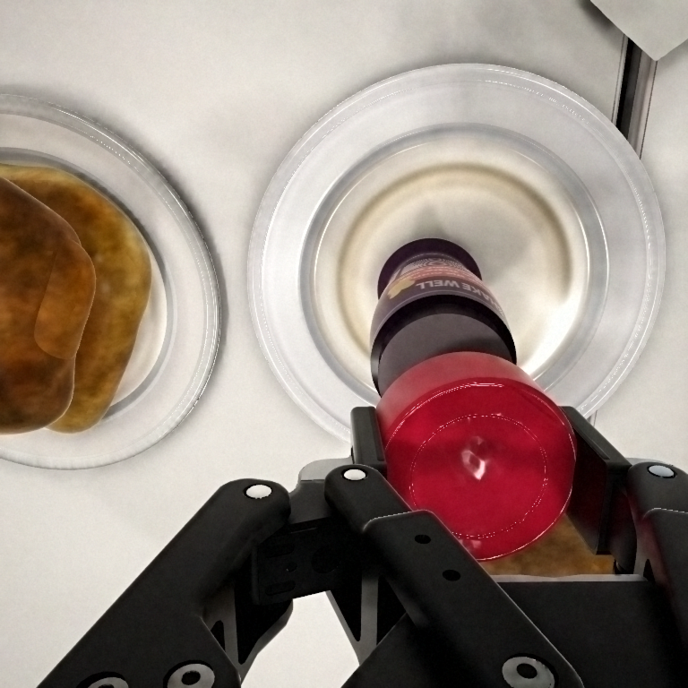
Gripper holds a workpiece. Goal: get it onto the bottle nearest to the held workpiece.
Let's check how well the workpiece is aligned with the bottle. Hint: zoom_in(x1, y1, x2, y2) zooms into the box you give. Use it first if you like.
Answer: zoom_in(320, 250, 630, 560)
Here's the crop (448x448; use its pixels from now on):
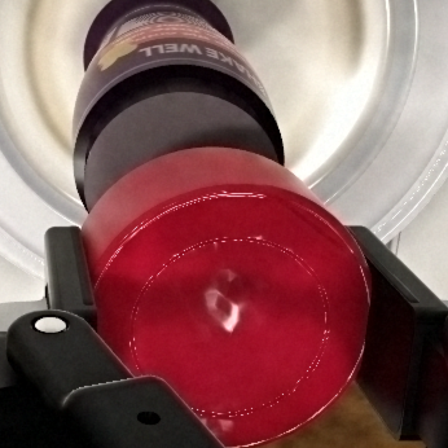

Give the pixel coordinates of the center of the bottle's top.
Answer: [181, 185]

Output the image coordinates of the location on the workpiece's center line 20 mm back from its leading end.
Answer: [228, 326]

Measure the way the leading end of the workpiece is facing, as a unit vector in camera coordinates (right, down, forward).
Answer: [-0.03, -0.30, 0.95]

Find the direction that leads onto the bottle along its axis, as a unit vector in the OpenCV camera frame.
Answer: [0.08, -0.34, 0.94]

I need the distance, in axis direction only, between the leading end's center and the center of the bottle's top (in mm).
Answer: 30.3 mm

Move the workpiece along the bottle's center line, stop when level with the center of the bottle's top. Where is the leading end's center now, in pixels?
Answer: [189, 205]

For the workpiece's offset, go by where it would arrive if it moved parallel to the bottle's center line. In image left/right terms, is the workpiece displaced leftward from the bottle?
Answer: No

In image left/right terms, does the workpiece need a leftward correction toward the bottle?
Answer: Yes

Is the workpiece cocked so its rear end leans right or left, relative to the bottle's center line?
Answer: right

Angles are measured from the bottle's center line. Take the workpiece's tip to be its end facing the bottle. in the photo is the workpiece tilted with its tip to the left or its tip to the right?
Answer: left

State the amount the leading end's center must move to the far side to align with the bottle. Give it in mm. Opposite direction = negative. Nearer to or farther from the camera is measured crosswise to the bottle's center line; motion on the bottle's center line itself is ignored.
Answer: -5.0

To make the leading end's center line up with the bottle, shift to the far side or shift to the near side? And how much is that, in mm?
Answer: near side, 5.0 mm
